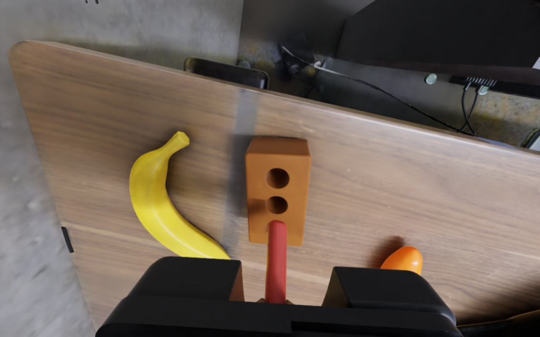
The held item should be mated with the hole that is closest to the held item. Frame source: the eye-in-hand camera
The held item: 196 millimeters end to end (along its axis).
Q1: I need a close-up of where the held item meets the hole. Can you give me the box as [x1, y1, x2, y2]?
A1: [180, 170, 320, 310]
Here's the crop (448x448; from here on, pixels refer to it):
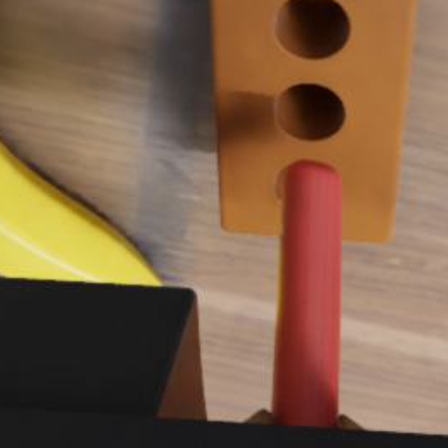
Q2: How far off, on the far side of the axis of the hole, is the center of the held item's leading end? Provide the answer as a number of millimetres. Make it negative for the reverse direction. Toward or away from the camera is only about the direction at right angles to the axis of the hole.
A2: 0.0
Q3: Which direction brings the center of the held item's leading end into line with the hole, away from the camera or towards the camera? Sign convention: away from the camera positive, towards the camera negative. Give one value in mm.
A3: 0.0
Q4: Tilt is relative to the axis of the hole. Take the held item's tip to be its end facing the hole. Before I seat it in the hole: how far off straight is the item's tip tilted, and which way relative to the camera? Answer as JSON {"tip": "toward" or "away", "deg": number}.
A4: {"tip": "toward", "deg": 20}
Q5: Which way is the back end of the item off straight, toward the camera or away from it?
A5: Away from the camera, by 20°.
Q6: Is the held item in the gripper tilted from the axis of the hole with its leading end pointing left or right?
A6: Right
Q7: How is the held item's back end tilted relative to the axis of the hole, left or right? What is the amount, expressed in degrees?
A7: 2° left
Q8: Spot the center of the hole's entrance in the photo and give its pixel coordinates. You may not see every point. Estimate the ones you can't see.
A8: (308, 113)
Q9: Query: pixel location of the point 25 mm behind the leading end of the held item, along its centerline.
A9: (301, 262)
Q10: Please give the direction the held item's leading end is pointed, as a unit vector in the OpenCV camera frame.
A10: [0.13, -0.72, 0.68]
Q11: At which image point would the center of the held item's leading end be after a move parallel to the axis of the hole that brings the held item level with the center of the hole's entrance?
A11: (316, 113)
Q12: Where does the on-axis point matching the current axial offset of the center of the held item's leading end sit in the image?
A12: (303, 165)
